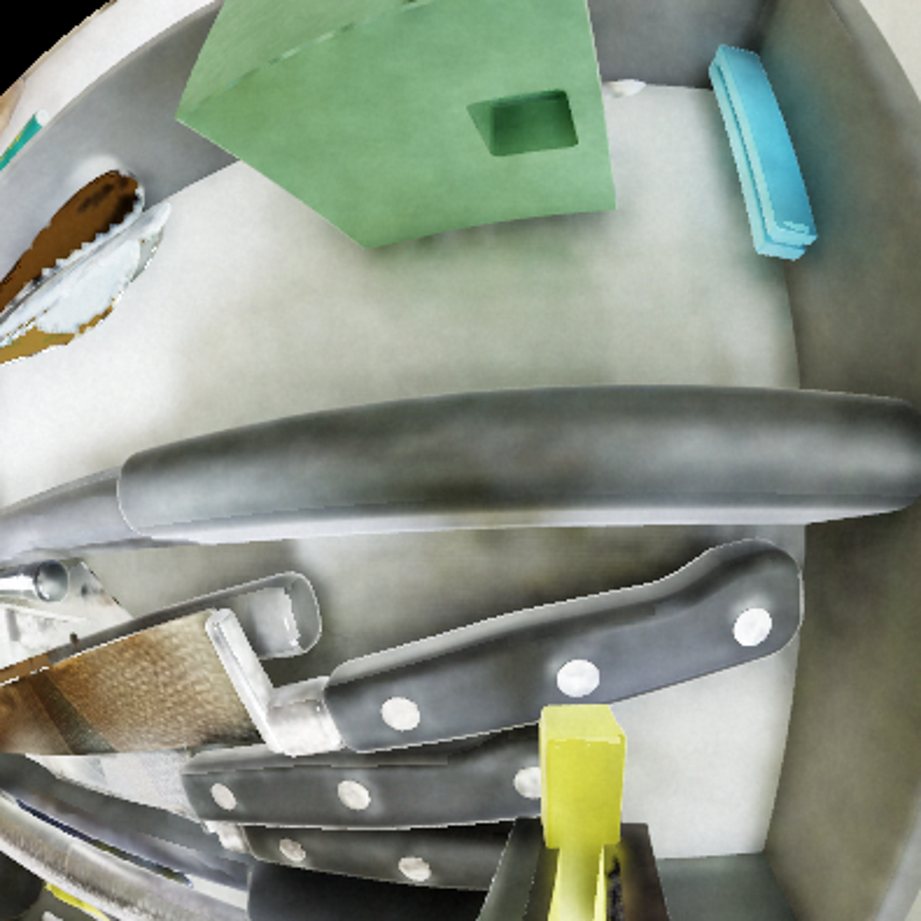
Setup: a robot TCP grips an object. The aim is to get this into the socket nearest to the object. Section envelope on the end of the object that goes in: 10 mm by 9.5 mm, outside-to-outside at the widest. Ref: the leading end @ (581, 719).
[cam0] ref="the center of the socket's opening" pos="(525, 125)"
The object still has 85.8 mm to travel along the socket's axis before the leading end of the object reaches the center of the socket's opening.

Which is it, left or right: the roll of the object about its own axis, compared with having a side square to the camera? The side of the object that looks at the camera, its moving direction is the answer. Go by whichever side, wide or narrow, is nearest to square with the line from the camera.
right
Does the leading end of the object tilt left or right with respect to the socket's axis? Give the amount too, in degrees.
right, 1°
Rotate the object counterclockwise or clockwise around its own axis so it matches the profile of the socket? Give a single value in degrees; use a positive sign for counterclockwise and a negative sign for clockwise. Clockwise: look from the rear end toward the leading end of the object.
15
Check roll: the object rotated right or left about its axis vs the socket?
right
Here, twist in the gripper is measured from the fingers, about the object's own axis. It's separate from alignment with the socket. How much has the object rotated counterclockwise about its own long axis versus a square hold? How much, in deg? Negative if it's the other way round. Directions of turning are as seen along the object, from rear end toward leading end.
-11
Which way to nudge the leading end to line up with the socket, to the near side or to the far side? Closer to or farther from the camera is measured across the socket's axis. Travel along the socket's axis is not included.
far side
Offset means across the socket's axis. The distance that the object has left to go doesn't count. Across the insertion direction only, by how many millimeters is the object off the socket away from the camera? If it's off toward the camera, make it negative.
-9.0 mm
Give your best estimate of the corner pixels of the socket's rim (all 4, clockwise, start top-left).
(464, 105), (565, 88), (579, 146), (492, 158)
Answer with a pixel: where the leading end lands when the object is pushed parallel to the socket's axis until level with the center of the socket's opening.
(555, 86)
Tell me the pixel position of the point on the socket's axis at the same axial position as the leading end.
(545, 692)
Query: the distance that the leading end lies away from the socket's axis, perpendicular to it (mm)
10.1 mm
